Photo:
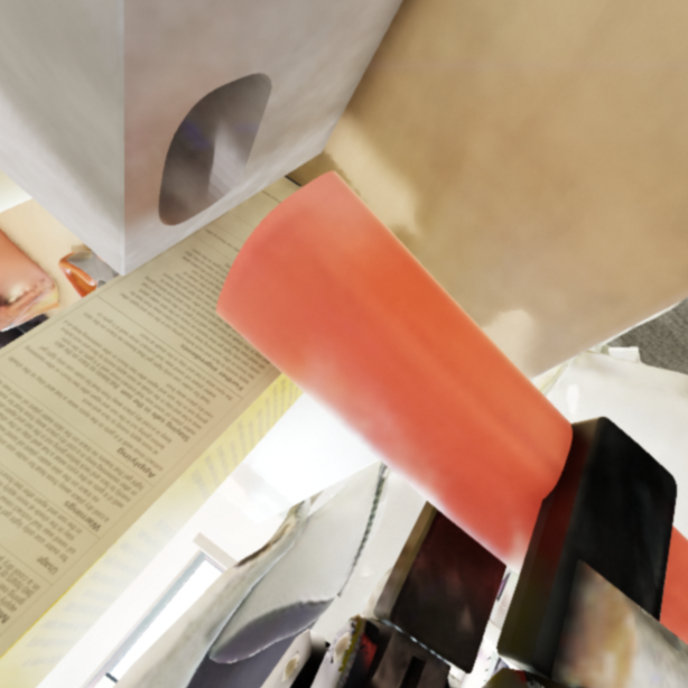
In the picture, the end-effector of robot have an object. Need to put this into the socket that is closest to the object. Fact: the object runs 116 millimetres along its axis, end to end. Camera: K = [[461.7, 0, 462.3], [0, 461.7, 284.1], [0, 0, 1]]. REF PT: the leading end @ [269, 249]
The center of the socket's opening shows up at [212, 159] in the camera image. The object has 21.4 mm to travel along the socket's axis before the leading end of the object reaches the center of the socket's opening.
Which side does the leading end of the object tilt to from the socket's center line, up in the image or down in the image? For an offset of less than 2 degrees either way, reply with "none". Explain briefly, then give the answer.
Leading end at [269, 249]
50 mm back along its center line: [463, 430]
If it were straight, that would be at [462, 431]
The difference has a component of 1.1 px up in the image
At about 5.22 px/mm, that's 1.1 / 5.22 = 0.2 mm
Its back end leans asin(0.2 / 50) = 0° that way
Answer: none

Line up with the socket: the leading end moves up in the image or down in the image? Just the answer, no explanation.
Up

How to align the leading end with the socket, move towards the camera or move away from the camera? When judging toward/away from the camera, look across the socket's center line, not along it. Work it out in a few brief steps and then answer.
Leading end at [269, 249], socket at [212, 159]
Gap along the axis ≈ 21.4 mm
Pushed straight in, it lands at [176, 161]
Its miss has a component of 21.5 px towards the camera
Scale that way ≈ 2.36 px/mm
Offset = 21.5 / 2.36 = 9.1 mm
Answer: Away
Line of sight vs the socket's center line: 69 degrees
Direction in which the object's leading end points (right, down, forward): [-0.70, -0.70, -0.15]
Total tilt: 0 degrees
